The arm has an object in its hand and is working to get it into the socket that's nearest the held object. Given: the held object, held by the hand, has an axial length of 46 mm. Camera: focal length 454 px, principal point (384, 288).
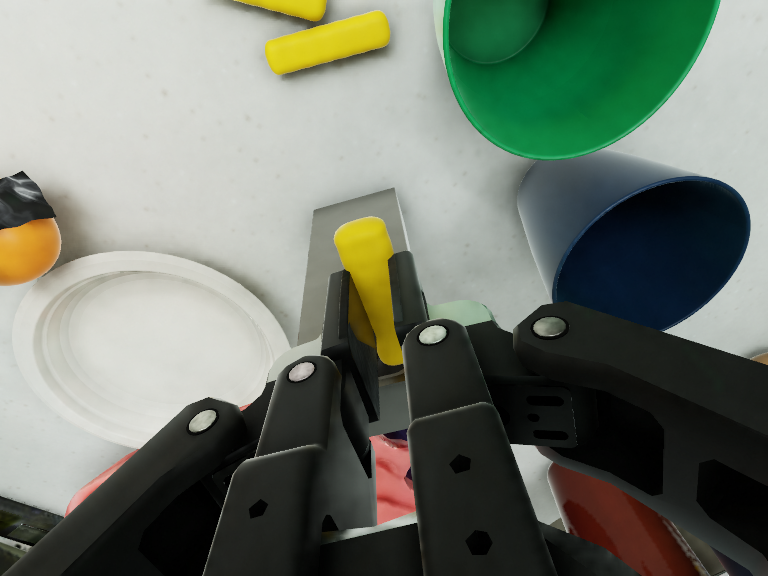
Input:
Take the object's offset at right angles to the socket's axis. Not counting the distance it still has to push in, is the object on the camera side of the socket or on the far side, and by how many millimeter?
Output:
On the camera side, 3.5 mm.

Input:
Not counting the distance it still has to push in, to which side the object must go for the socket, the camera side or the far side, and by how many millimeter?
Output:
To the far side, 3.5 mm.

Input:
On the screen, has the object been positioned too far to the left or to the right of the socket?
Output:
It has been positioned too far to the right.

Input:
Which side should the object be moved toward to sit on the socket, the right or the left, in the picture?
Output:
left

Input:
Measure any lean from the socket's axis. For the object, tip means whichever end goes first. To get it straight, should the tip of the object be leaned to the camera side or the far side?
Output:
Lean it 6° to the far side.
